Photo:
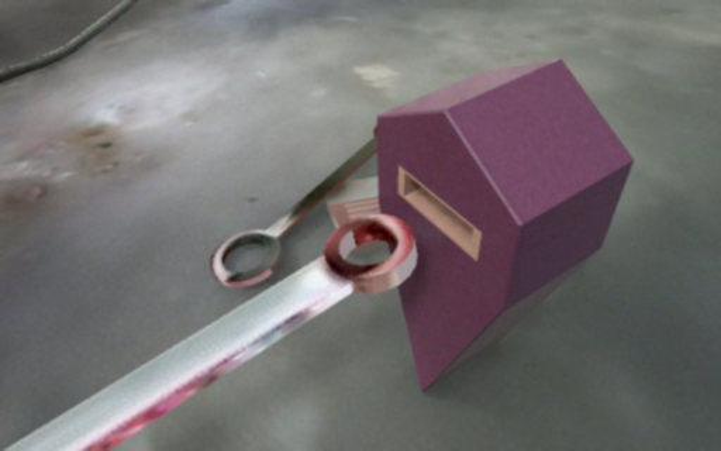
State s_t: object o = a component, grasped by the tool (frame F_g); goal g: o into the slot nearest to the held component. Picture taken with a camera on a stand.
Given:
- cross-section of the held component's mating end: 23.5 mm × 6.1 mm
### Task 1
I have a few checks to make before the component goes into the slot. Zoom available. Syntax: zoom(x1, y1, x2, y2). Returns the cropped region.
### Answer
zoom(130, 31, 550, 451)
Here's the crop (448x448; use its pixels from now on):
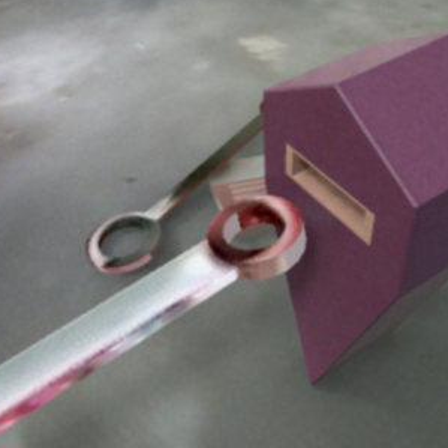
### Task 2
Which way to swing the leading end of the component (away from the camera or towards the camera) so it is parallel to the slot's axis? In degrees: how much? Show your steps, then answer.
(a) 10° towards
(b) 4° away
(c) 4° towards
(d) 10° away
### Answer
If it were straight, the component would be seen about 63° from end-on
It's seen about 67° from end-on
Its rear end leans 67 - 63 = 4° away from the camera, so its leading end points towards the camera
Answer: b
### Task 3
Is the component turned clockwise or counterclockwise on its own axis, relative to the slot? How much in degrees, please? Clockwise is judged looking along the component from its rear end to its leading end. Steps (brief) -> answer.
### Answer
Across its leading end, its midline runs from (281, 202) to (308, 222)
Matched to the slot, that would run from (280, 200) to (308, 224)
So it's rolled about 8° counterclockwise
Answer: counterclockwise, 8°
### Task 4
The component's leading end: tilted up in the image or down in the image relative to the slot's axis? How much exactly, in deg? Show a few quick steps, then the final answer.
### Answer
Leading end at (294, 212)
50 mm back along its center line: (118, 323)
If it were straight, that would be at (111, 308)
The difference has a component of 16.6 px down in the image
At about 4.58 px/mm, that's 16.6 / 4.58 = 3.6 mm
Its rear end leans asin(3.6 / 50) = 4° that way, so its leading end points up in the image
Answer: up, 4°
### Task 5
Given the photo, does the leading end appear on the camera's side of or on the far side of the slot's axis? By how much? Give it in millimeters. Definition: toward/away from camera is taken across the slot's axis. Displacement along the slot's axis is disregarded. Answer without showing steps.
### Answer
far side, 14.0 mm
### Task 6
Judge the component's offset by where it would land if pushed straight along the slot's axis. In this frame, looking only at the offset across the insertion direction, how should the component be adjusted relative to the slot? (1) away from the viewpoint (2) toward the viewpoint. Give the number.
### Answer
2
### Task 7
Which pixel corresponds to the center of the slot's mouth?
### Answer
(326, 192)
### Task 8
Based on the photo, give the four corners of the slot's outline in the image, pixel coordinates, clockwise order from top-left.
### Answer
(292, 150), (365, 211), (362, 236), (292, 176)
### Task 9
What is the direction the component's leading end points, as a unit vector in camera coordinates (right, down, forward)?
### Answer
[0.80, -0.49, 0.34]
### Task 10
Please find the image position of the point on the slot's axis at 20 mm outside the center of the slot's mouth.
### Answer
(255, 229)
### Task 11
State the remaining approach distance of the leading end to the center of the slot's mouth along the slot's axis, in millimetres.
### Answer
2.6 mm
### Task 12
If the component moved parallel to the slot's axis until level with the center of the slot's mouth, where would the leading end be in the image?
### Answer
(302, 207)
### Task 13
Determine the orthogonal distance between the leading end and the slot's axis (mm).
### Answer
14.0 mm
